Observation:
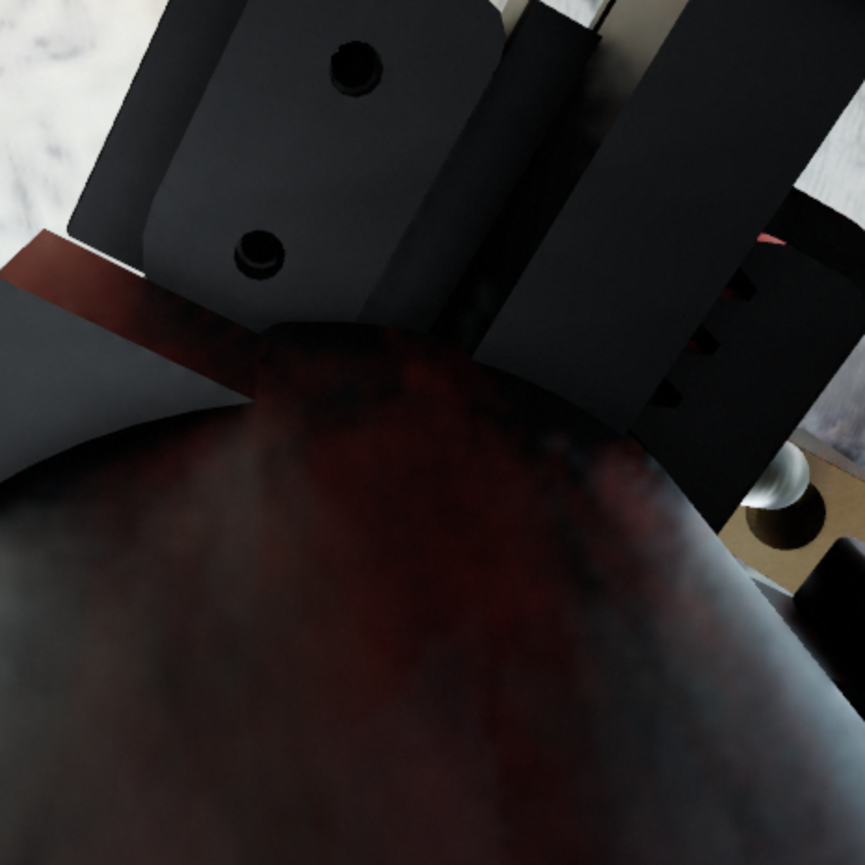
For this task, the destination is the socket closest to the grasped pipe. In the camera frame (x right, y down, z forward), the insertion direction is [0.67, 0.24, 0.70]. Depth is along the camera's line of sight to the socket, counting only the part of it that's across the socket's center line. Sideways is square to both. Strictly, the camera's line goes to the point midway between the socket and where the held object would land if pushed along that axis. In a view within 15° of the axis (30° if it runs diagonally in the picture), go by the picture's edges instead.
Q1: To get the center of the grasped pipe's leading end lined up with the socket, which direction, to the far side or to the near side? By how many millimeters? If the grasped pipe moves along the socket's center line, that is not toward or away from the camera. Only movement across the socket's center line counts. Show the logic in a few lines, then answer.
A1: Leading end at (771, 473), socket at (784, 511)
Gap along the axis ≈ 3.9 mm
Pushed straight in, it lands at (775, 475)
Its miss has a component of 24.6 px to the far side
Scale that way ≈ 3.41 px/mm
Offset = 24.6 / 3.41 = 7.2 mm
Answer: 7.2 mm to the near side

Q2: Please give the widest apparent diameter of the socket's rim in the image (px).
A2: 81

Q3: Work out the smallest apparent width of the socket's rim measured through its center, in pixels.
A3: 76

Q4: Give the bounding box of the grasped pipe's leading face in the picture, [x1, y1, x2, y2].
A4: [734, 437, 810, 509]

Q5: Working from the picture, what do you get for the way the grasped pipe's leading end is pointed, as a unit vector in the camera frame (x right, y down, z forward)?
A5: [0.64, 0.14, 0.76]

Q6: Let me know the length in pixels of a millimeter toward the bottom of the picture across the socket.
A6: 3.3

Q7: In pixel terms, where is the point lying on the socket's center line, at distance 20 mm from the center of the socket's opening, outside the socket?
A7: (760, 500)
